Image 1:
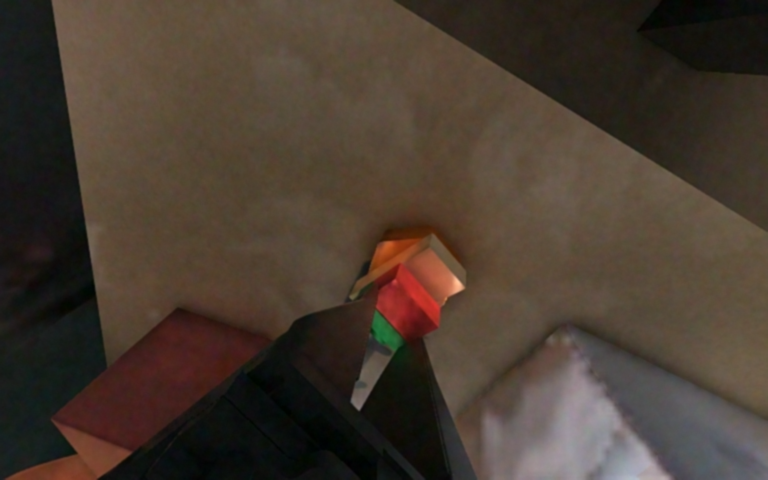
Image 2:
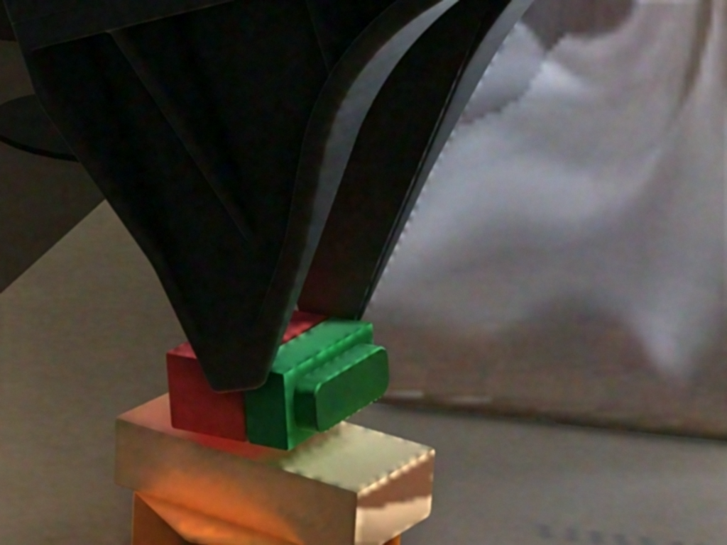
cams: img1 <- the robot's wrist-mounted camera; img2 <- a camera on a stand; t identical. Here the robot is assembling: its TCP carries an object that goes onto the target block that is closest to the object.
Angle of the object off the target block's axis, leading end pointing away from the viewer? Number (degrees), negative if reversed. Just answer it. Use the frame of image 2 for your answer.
-0.1
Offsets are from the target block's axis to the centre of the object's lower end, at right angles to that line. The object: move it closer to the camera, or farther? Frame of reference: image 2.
Farther
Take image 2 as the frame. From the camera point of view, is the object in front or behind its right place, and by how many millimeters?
In front, 0.9 mm
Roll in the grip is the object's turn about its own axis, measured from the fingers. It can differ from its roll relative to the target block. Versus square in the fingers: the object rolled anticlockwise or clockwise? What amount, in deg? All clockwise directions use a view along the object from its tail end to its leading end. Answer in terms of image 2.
anticlockwise, 0.1°
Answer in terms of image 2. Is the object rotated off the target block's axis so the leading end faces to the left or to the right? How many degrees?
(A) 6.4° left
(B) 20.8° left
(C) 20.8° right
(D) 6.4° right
D
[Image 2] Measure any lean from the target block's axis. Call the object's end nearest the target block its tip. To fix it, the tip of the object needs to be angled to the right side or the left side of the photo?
It needs to be angled to the left side.
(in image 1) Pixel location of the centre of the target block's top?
(403, 293)
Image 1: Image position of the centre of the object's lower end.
(400, 297)
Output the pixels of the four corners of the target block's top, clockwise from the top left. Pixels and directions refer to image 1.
(347, 297), (429, 246), (467, 289), (382, 330)
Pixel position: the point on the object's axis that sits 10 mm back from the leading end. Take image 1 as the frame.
(396, 309)
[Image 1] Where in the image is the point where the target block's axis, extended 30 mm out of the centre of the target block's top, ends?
(390, 336)
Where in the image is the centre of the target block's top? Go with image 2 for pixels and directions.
(274, 431)
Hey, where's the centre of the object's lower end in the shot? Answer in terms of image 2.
(274, 413)
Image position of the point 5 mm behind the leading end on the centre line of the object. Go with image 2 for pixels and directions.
(273, 389)
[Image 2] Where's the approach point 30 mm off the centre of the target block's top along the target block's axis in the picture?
(282, 287)
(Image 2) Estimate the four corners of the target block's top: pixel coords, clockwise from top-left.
(111, 415), (198, 375), (438, 446), (358, 492)
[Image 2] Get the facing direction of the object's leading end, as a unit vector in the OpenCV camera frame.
[0.05, 0.95, 0.32]
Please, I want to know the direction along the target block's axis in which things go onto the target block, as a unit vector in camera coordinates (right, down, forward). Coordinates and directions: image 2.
[-0.06, 0.95, 0.32]
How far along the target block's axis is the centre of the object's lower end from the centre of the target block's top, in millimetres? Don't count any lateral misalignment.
4.2 mm
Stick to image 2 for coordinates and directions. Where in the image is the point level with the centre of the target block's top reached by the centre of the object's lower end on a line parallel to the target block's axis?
(273, 432)
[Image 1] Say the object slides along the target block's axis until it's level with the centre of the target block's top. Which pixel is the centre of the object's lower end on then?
(401, 292)
